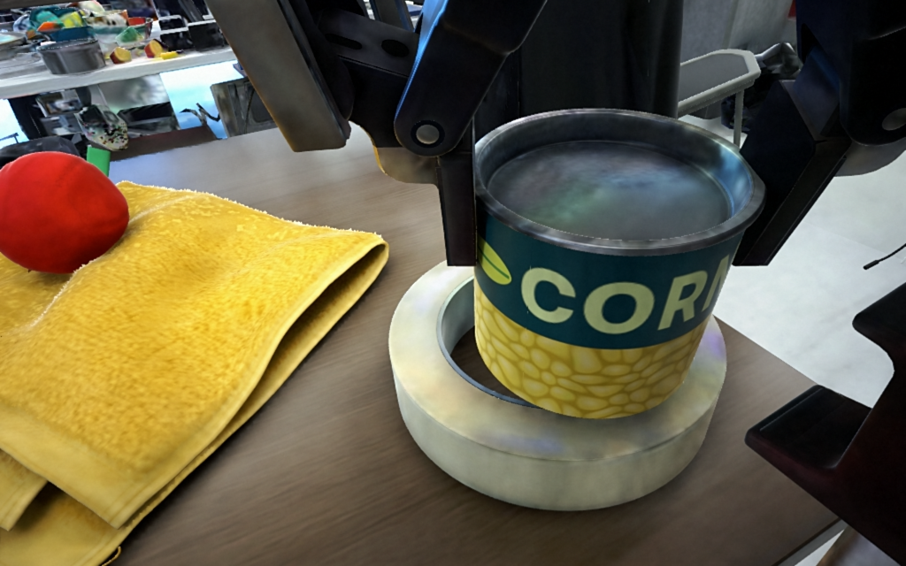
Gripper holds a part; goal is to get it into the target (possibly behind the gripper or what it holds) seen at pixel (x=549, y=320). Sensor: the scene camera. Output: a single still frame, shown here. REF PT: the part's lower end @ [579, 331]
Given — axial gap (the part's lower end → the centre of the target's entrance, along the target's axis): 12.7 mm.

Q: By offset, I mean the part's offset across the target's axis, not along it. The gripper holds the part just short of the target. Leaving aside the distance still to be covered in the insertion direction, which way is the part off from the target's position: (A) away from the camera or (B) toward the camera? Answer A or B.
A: B
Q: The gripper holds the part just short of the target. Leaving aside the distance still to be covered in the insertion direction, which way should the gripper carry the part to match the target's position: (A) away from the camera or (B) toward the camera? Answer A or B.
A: A
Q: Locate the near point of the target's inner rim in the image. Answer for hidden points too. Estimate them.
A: [538, 404]
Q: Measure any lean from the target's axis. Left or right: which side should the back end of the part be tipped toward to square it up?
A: Left
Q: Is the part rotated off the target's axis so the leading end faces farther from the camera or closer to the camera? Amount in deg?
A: 4.3° farther
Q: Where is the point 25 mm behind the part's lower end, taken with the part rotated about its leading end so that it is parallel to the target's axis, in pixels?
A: [587, 262]
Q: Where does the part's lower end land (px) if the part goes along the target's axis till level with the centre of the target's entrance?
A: [575, 360]
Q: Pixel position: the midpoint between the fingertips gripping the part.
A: [594, 251]
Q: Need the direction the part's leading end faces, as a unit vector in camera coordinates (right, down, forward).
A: [0.04, 0.76, 0.65]
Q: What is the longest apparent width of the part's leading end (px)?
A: 218
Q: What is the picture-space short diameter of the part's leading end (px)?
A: 151
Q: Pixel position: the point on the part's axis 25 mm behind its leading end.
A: [590, 267]
